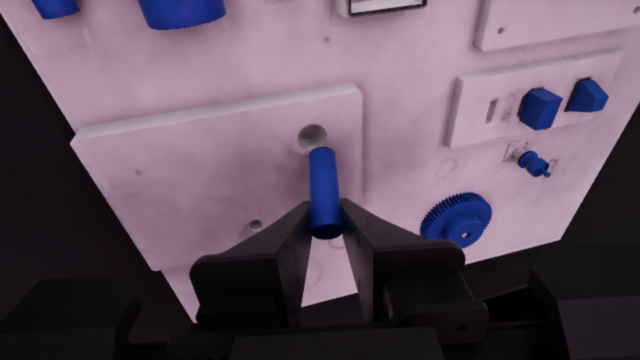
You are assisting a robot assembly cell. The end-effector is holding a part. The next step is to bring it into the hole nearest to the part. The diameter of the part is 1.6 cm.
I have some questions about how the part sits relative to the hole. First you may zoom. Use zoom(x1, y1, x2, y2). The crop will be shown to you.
zoom(240, 90, 410, 260)
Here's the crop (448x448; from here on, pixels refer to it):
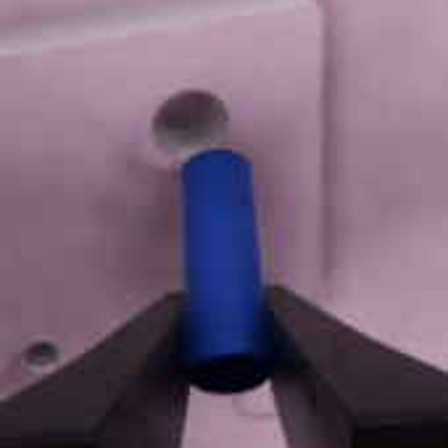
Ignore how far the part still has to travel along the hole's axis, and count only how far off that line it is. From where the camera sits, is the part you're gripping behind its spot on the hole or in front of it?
Behind
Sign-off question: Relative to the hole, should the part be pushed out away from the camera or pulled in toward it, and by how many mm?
In toward the camera, 9.3 mm
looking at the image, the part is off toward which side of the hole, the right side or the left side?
the right side
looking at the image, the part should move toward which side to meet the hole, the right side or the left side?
the left side
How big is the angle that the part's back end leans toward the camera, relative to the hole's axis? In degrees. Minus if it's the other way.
-11
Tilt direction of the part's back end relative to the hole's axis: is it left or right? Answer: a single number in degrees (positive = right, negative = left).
-15
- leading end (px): (216, 172)
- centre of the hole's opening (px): (190, 125)
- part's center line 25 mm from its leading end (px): (222, 265)
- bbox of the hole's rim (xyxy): [151, 90, 228, 159]
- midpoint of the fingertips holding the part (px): (232, 302)
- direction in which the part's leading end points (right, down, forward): [-0.04, -0.80, 0.61]
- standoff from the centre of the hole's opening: 7.1 mm
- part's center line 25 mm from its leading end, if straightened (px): (246, 240)
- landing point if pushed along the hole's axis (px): (209, 155)
